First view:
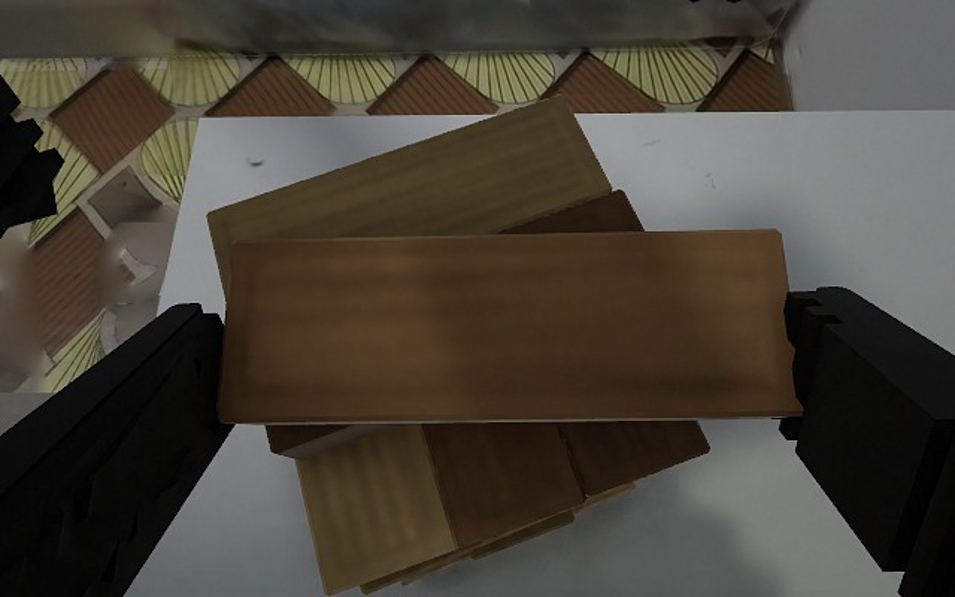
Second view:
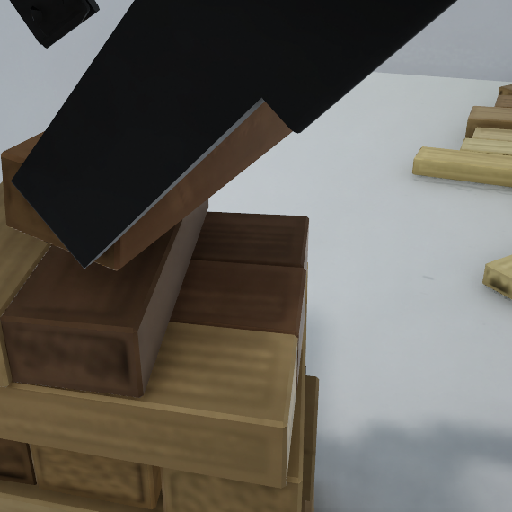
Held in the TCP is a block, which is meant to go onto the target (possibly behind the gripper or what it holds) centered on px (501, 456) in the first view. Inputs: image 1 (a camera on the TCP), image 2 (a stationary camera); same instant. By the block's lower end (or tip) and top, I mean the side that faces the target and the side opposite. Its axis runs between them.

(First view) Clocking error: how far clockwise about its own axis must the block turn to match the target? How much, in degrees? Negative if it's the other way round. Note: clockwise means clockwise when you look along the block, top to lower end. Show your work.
Across its lower end, its midline runs from (264, 344) to (748, 336)
Matched to the target, that would run from (272, 425) to (725, 259)
So it's rolled about 19° clockwise
Answer: -19
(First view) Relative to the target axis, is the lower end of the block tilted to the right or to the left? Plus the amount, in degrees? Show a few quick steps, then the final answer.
Lower end at (503, 340)
10 mm back along its center line: (504, 327)
If it were straight, that would be at (503, 318)
The difference has a component of 0.7 px to the right
At about 8.25 px/mm, that's 0.7 / 8.25 = 0.1 mm
Its top leans asin(0.1 / 10) = 1° that way, so its lower end points to the left
Answer: 1 degree left
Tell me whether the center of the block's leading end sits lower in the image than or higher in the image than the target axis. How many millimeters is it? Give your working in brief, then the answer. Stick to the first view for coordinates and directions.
Lower end at (503, 340), target at (501, 456)
Gap along the axis ≈ 21.9 mm
Pushed straight on, it lands at (503, 375)
Its miss has a component of 80.3 px toward the top of the picture
Scale that way ≈ 5.96 px/mm
Offset = 80.3 / 5.96 = 13.5 mm
Answer: 13.5 mm higher
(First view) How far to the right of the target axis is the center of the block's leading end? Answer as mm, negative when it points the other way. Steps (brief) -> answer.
Lower end at (503, 340), target at (501, 456)
Gap along the axis ≈ 21.9 mm
Pushed straight on, it lands at (503, 375)
Its miss has a component of 3.2 px to the right
Scale that way ≈ 5.92 px/mm
Offset = 3.2 / 5.92 = 0.5 mm
Answer: 0.5
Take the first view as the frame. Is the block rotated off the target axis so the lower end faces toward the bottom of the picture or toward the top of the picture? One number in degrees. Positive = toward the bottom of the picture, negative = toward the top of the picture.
-7
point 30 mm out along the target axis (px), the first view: (500, 432)
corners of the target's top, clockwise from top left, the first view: (416, 415), (539, 370), (591, 499), (459, 550)
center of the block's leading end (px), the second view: (172, 170)
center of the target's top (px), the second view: (239, 291)
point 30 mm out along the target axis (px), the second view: (237, 139)
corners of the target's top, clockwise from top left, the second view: (190, 257), (306, 264), (300, 333), (167, 320)
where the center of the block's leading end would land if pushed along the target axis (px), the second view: (178, 272)
